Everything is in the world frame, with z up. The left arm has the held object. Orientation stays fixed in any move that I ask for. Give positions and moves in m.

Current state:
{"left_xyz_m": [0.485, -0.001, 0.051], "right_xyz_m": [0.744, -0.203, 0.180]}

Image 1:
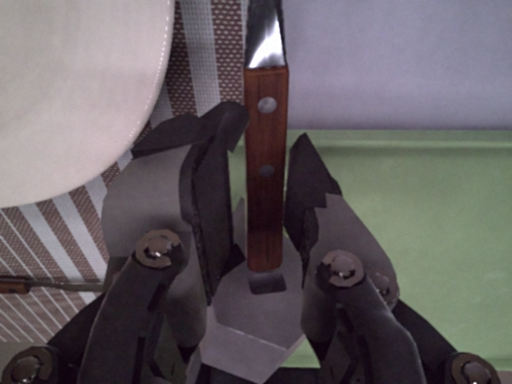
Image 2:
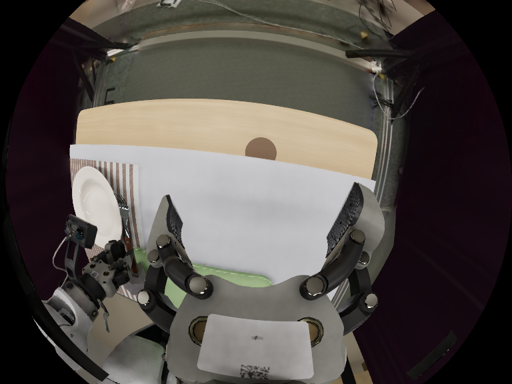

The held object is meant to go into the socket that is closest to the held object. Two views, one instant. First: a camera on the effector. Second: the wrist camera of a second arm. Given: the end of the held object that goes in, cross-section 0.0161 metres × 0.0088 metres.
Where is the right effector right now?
[0.744, -0.203, 0.180]
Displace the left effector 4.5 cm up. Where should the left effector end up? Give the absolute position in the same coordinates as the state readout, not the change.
[0.485, -0.001, 0.096]
